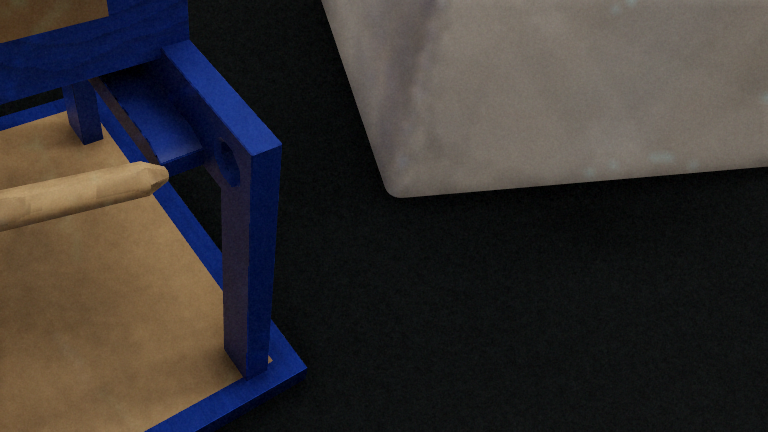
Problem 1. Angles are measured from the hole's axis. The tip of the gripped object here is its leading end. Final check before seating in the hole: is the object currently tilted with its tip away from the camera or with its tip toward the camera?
It is tilted with its tip 10° away from the camera.
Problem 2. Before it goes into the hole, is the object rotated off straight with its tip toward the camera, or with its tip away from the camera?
It's rotated with its tip away from the camera.
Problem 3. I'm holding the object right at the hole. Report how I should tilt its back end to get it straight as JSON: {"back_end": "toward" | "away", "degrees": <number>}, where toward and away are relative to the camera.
{"back_end": "away", "degrees": 10}
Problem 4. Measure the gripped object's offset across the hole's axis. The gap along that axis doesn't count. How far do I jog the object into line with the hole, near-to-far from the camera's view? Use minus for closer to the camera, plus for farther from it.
-7 mm
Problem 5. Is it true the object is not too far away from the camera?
No
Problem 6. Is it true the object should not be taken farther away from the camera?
Yes
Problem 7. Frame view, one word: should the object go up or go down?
down
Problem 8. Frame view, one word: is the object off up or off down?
up
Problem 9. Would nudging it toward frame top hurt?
Yes
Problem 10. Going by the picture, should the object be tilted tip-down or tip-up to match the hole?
tip-up
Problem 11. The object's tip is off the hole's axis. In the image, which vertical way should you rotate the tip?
Up
